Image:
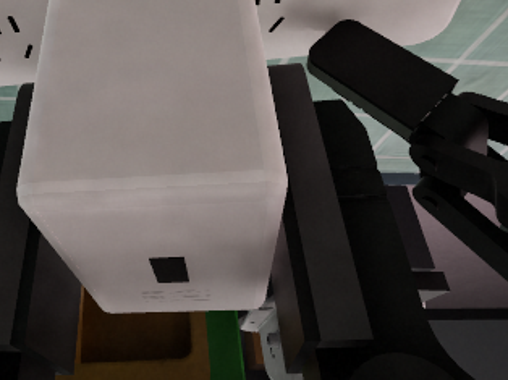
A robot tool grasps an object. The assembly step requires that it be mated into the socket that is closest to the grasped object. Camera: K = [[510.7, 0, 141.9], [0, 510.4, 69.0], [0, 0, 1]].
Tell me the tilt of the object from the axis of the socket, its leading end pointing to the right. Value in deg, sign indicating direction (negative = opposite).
-1.1

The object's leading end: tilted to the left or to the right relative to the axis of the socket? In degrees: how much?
1.1° left

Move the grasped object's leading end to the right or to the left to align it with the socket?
left

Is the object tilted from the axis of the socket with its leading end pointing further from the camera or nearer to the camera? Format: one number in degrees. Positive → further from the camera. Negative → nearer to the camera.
-1.0

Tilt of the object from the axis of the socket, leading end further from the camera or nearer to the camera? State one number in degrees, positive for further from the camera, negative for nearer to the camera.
-1.0
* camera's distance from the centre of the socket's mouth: 13.1 cm
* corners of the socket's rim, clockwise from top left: [72, 161], [178, 152], [192, 358], [58, 364]

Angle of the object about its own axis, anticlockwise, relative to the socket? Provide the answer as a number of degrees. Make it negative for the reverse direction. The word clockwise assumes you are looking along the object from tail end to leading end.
-1.4
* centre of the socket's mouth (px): [124, 247]
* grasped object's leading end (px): [177, 185]
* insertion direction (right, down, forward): [0.15, 0.59, 0.79]
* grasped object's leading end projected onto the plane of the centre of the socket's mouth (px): [187, 233]
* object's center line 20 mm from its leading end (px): [167, 133]
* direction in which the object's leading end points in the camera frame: [0.13, 0.61, 0.78]
